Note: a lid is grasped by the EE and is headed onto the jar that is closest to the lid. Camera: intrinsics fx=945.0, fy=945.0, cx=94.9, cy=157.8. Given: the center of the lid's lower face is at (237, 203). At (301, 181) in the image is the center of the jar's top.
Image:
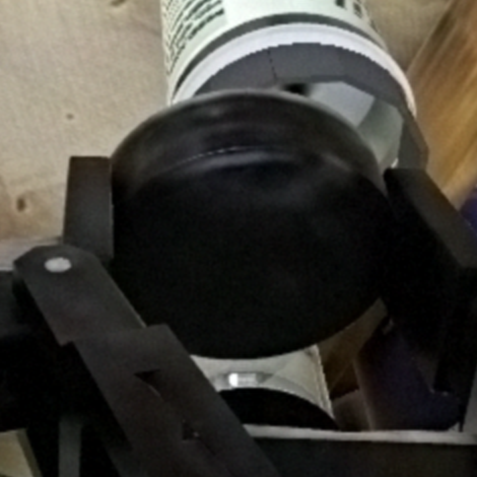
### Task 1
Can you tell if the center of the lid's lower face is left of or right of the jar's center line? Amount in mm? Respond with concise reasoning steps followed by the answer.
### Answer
Leading end at (237, 203), jar at (301, 181)
Gap along the axis ≈ 2.5 mm
Pushed straight on, it lands at (236, 195)
Its miss has a component of 67.1 px left
Scale that way ≈ 5.54 px/mm
Offset = 67.1 / 5.54 = 12.1 mm
So: Left, 12.1 mm
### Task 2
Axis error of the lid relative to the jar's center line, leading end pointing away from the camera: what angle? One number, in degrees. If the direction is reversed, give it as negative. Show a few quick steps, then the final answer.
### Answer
If it were straight, the lid would be seen about 38° from end-on
It's seen about 42° from end-on
Its rear end leans 42 - 38 = 4° away from the camera, so its leading end points toward the camera
So: -4
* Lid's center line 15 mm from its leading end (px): (247, 261)
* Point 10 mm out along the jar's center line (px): (310, 215)
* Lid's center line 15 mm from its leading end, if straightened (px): (246, 257)
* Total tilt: 4°
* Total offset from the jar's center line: 12.1 mm
